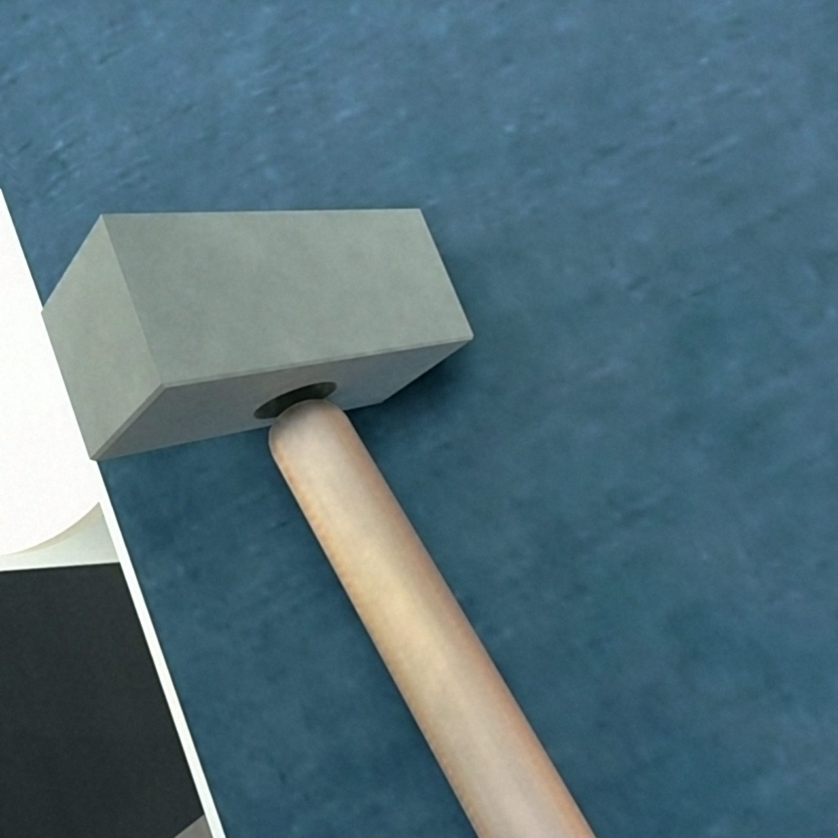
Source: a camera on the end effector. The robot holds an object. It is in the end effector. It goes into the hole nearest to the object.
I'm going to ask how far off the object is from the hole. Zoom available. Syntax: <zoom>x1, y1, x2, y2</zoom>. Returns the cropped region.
<zoom>130, 310, 530, 710</zoom>
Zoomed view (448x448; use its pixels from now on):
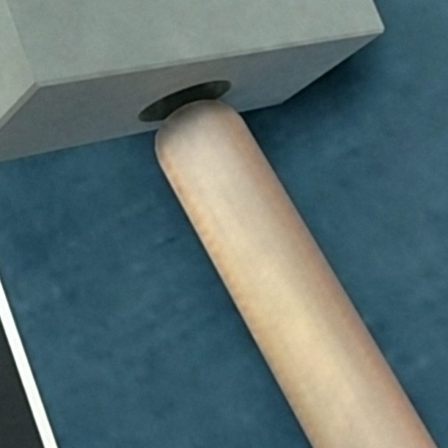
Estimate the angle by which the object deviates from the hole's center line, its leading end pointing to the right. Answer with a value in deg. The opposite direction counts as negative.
-7
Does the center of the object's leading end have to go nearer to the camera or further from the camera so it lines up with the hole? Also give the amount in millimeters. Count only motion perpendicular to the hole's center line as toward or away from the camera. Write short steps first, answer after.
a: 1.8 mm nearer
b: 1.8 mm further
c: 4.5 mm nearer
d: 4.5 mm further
Leading end at (187, 116), hole at (185, 101)
Gap along the axis ≈ 1.4 mm
Pushed straight in, it lands at (184, 108)
Its miss has a component of 6.6 px further from the camera
Scale that way ≈ 1.48 px/mm
Offset = 6.6 / 1.48 = 4.5 mm
=> c
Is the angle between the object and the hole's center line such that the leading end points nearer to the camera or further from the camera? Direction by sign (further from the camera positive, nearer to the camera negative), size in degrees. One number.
+13
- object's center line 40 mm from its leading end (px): (305, 333)
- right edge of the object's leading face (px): (221, 99)
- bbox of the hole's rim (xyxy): [137, 80, 232, 122]
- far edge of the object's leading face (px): (194, 131)
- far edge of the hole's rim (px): (189, 112)
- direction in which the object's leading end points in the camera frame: [-0.48, -0.79, 0.38]
